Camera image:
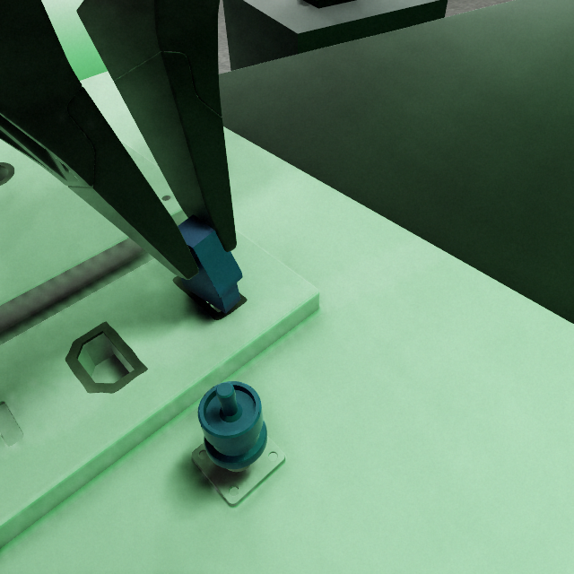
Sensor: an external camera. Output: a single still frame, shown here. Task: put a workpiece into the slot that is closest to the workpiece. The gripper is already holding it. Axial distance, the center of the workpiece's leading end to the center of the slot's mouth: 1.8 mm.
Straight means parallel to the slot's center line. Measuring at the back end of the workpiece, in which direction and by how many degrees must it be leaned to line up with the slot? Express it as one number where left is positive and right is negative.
-3.5°

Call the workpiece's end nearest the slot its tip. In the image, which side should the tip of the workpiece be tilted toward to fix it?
Left

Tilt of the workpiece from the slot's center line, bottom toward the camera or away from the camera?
Away

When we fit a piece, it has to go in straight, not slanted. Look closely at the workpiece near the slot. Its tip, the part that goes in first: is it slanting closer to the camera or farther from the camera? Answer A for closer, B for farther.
B

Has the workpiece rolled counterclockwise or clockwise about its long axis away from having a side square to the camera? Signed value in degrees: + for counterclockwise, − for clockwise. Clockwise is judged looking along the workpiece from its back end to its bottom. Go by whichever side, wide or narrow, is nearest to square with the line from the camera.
31.9

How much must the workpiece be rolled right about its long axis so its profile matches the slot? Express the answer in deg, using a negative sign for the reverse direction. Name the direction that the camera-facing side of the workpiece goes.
-8.0

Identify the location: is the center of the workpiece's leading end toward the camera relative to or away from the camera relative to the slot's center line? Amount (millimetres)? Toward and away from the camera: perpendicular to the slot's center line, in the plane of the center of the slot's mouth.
Toward, 3.5 mm

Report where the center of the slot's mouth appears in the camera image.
(209, 289)

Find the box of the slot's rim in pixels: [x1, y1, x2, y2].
[181, 268, 238, 313]

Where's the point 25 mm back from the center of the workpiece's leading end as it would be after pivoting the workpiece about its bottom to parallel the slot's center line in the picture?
(198, 229)

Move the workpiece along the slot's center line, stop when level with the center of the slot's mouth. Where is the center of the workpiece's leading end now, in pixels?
(212, 297)
